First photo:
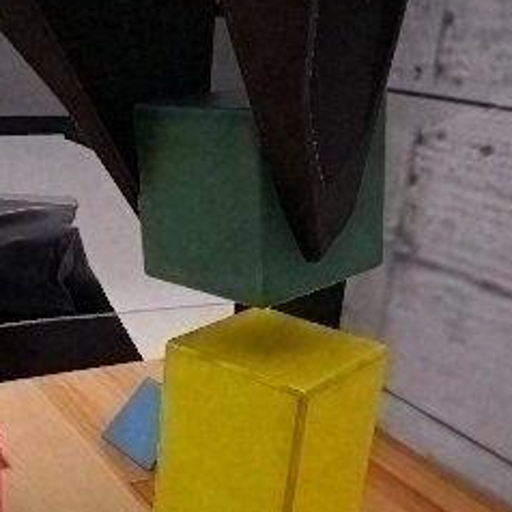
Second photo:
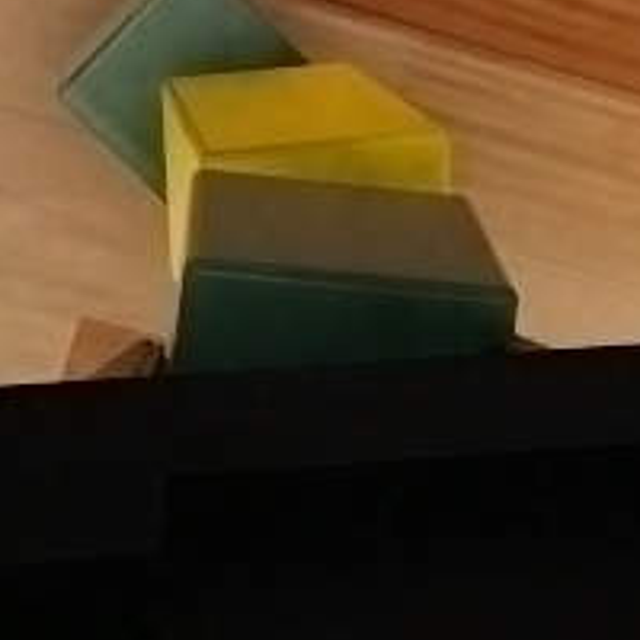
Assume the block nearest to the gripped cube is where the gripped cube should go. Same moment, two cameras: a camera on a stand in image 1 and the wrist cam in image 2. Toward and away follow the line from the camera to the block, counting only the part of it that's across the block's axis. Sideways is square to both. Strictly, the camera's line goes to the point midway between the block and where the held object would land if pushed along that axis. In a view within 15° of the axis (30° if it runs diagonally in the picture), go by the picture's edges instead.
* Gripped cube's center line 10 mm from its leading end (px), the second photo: (321, 355)

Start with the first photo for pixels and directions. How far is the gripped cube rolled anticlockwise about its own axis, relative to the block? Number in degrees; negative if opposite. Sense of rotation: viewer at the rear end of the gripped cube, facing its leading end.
-10
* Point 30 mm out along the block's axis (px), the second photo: (391, 354)
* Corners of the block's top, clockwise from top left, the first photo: (163, 338), (257, 302), (391, 344), (305, 392)
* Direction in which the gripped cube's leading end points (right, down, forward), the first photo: [0.08, 0.93, 0.37]
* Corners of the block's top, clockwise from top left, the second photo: (199, 154), (450, 128), (467, 384), (214, 418)
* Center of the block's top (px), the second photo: (334, 270)
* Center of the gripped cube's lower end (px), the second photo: (315, 317)
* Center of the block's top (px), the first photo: (278, 341)
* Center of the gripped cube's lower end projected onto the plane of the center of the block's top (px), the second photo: (298, 287)
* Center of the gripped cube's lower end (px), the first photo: (261, 272)
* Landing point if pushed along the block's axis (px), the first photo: (254, 336)
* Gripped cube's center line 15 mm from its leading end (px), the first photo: (258, 184)

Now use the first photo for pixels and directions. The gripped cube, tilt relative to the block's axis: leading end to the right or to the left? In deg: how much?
Right, 8°

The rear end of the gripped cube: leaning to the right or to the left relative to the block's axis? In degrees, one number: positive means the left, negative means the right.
8
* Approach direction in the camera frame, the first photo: [-0.05, 0.92, 0.39]
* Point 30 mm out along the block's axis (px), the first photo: (300, 168)

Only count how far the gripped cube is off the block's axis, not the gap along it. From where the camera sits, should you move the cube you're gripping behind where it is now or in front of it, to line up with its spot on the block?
In front

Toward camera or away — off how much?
1.1 mm away from the camera.

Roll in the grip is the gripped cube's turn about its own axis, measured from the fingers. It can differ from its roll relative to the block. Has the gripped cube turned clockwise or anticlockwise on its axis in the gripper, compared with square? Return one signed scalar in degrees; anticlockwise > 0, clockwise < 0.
-9
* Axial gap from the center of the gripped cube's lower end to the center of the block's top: 11.8 mm

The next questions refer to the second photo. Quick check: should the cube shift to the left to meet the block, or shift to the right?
It should shift to the right.

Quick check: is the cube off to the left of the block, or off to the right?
It's off to the left.
